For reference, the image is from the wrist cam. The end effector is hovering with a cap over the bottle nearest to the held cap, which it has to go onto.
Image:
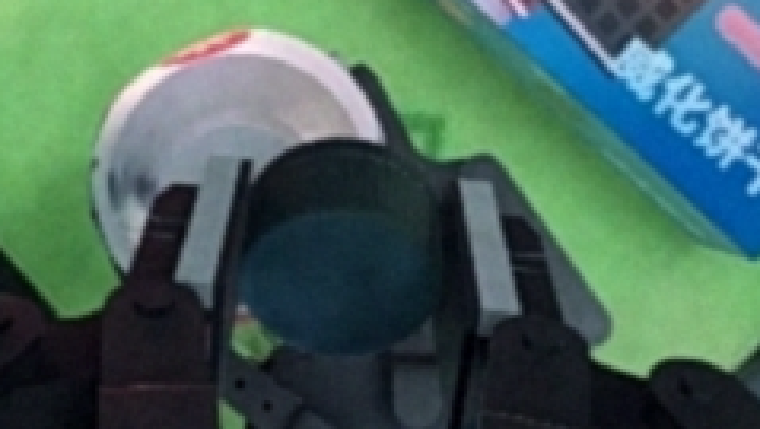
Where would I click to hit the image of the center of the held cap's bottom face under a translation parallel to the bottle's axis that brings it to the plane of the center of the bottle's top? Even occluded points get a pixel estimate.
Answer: (336, 205)
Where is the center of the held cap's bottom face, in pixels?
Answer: (343, 215)
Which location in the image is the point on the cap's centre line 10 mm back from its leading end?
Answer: (341, 255)
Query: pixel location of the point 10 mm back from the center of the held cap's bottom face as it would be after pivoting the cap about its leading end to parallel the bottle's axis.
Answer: (348, 223)
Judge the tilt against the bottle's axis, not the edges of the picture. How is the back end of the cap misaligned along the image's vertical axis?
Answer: Tilted down
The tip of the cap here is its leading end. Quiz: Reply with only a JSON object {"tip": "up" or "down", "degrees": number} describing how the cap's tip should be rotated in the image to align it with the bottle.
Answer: {"tip": "down", "degrees": 31.7}
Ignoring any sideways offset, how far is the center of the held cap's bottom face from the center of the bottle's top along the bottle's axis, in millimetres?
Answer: Unclear from nearly end-on: about 7 to 29 mm. A look from the side would settle it.
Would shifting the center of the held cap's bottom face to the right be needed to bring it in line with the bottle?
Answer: No
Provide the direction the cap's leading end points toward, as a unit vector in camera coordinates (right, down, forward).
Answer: [0.04, -0.54, 0.84]
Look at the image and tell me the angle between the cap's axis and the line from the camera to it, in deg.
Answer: 38.8
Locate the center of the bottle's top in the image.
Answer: (238, 201)
